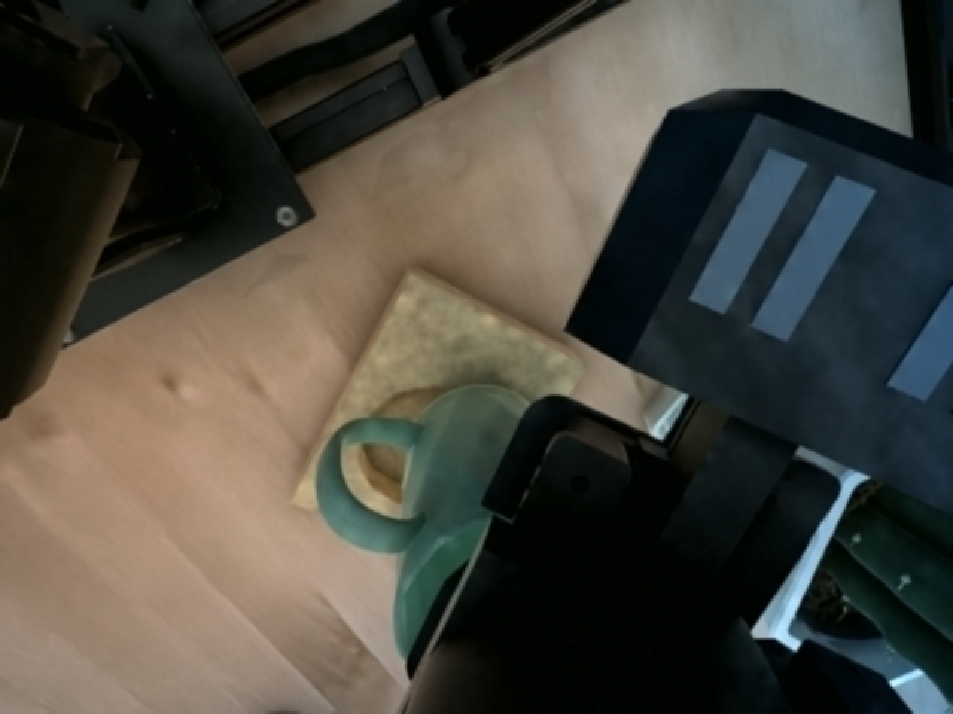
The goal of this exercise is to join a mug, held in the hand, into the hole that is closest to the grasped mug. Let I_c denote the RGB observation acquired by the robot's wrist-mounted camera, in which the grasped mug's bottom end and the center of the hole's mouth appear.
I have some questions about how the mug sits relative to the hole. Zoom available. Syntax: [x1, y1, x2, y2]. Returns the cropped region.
[310, 230, 750, 670]
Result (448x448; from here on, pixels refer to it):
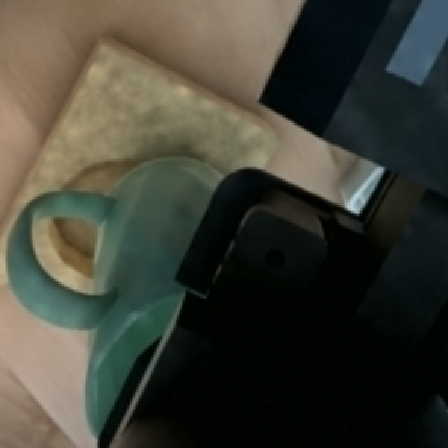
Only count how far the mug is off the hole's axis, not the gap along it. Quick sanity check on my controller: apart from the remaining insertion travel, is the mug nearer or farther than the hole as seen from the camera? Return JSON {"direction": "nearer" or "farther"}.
{"direction": "nearer"}
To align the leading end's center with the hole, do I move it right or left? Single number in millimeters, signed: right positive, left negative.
-24.5
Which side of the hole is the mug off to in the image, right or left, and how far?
Right, 24.5 mm
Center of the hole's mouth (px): (120, 223)
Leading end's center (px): (169, 219)
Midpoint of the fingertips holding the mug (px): (270, 250)
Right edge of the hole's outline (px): (189, 209)
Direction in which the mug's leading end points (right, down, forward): [-0.16, -0.36, 0.92]
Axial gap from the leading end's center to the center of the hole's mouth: 9.7 mm
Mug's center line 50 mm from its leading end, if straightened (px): (187, 283)
